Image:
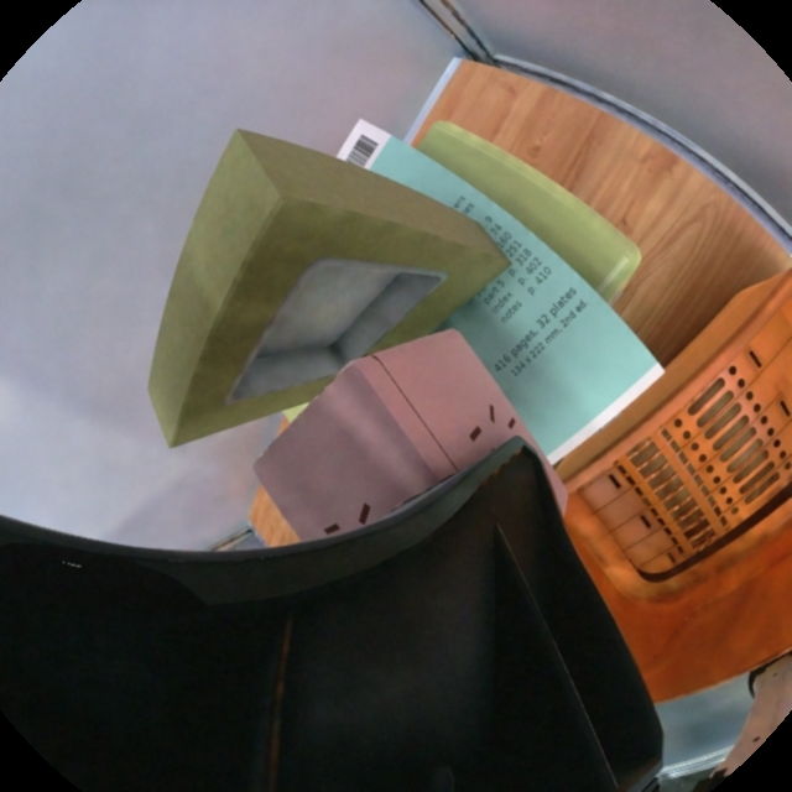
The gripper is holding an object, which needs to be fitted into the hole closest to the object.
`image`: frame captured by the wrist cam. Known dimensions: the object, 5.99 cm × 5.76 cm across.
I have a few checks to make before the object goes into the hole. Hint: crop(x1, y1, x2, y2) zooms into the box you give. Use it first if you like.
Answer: crop(80, 150, 540, 610)
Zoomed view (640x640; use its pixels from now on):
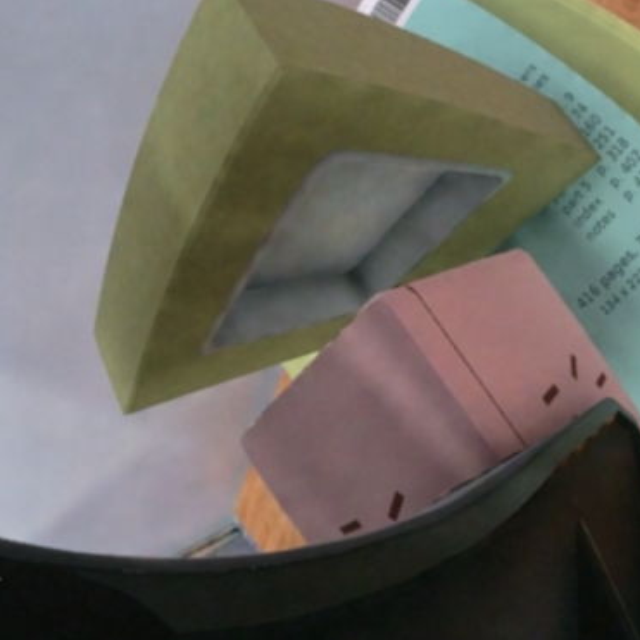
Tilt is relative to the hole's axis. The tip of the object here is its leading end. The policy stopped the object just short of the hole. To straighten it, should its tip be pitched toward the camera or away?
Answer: Its tip should be pitched away from the camera.
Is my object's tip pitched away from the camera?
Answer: No.
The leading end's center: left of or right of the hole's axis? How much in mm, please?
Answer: 5.0 mm left
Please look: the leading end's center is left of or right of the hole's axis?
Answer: left
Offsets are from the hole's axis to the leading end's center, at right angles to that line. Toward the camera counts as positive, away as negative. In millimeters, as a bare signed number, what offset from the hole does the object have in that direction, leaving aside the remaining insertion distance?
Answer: 5.8
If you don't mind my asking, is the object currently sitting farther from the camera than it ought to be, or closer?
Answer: closer
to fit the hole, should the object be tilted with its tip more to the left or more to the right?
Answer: right
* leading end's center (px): (379, 337)
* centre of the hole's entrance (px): (356, 258)
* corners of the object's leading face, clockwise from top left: (377, 286), (521, 242), (380, 361), (233, 439)
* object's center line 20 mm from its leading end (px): (431, 411)
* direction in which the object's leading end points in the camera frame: [-0.58, -0.81, 0.07]
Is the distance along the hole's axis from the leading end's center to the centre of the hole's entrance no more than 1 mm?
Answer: no
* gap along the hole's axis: 21.2 mm
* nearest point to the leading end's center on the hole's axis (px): (400, 331)
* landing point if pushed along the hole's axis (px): (334, 261)
